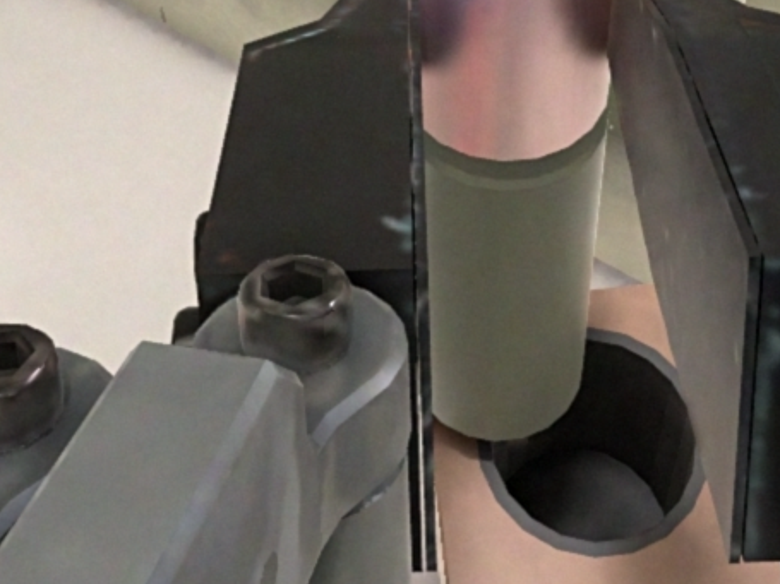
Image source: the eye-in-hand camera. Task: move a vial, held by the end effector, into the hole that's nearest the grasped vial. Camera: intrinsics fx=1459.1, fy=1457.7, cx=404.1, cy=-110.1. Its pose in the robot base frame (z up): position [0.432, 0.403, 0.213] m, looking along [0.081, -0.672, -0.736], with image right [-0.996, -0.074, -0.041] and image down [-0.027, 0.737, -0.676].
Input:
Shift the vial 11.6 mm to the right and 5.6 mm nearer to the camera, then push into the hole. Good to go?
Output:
Not yet. Swing the vial's top 6 degrees nearer to the camera, pivoting on its lower end. Then make that move, and slide it straight in.
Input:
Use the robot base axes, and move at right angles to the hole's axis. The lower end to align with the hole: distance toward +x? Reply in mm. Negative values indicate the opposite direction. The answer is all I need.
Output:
-11.2
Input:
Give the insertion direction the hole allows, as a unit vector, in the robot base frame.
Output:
[0.00, 0.00, -1.00]
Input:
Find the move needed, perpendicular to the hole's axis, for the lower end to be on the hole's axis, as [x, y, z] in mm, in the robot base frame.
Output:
[-11.2, 6.2, 0.0]
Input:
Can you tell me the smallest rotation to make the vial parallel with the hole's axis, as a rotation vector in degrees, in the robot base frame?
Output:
[-6, 1, 0]
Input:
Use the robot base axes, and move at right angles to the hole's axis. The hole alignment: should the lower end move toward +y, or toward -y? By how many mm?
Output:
+y, 6.2 mm
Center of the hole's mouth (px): [592, 436]
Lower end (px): [495, 369]
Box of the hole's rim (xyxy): [490, 340, 694, 541]
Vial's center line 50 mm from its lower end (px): [504, 83]
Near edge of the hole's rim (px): [587, 541]
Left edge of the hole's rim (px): [489, 424]
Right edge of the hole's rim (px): [696, 447]
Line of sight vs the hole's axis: 22 degrees
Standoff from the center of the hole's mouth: 2.6 mm
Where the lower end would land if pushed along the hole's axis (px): [495, 378]
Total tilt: 6 degrees
